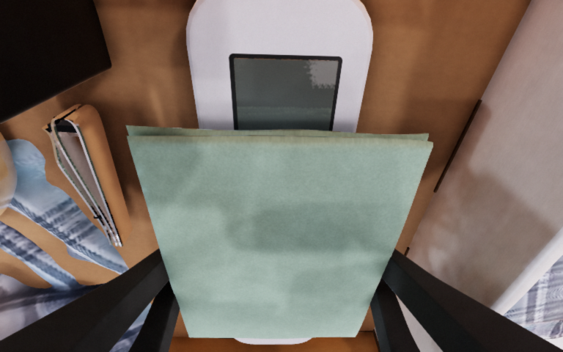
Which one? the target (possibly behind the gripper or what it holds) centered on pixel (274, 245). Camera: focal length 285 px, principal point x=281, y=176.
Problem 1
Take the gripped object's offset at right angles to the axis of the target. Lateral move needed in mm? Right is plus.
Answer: -0.6 mm
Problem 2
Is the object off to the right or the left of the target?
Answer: It's off to the right.
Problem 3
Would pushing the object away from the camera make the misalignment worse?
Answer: Yes
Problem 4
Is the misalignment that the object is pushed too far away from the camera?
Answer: Yes
